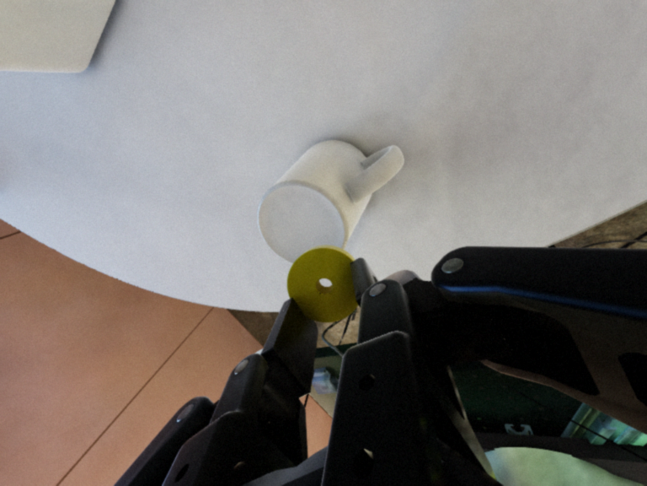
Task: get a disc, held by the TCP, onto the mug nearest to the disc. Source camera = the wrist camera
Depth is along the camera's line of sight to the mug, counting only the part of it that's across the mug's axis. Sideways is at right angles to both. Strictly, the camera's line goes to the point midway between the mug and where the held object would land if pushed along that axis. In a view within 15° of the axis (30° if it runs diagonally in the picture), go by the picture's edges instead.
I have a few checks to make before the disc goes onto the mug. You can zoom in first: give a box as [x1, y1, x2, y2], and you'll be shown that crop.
[210, 90, 500, 380]
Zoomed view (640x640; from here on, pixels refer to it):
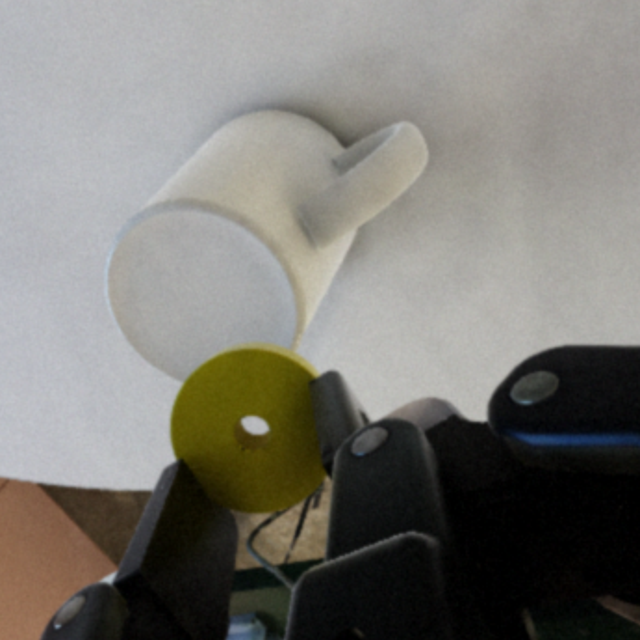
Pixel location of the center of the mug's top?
[200, 305]
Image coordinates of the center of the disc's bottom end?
[257, 418]
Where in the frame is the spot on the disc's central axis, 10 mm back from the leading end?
[252, 432]
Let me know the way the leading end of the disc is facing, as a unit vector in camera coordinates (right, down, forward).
[0.12, -0.13, 0.98]
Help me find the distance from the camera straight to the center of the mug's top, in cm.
14.9 cm
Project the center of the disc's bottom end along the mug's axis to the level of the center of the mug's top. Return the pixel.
[287, 336]
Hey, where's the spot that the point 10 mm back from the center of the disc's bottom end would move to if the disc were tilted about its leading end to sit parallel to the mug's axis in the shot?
[246, 448]
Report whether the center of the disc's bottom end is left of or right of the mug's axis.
right
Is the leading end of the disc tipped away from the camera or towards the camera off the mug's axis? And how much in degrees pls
25 deg away
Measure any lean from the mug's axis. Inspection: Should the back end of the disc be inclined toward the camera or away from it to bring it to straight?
The back end should be inclined 25° away from the camera.
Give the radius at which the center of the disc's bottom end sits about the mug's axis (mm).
27.7
